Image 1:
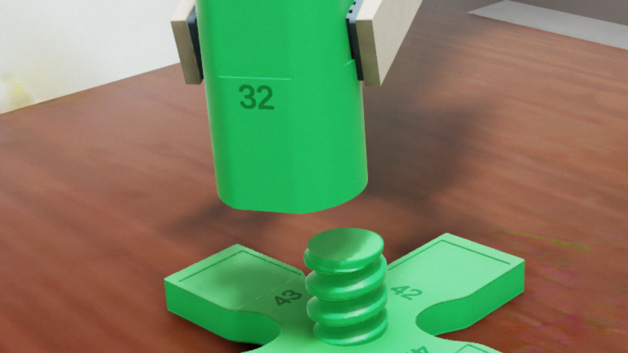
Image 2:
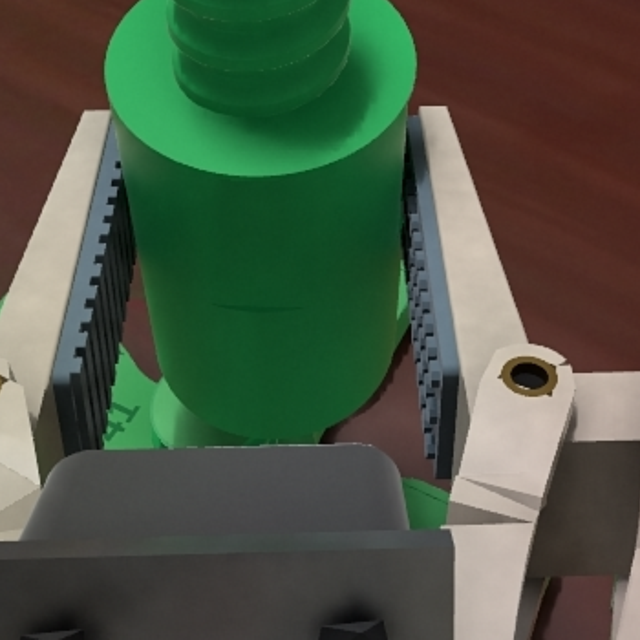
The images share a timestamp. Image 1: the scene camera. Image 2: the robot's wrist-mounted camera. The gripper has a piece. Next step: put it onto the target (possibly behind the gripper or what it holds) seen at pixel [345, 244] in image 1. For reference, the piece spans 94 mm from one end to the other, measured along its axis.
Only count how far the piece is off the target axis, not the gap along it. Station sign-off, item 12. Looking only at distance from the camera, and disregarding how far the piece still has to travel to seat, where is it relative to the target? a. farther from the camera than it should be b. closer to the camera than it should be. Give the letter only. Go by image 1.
a
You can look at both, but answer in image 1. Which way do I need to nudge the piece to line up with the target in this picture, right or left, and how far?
Right, 14 mm
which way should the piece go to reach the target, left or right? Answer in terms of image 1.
right
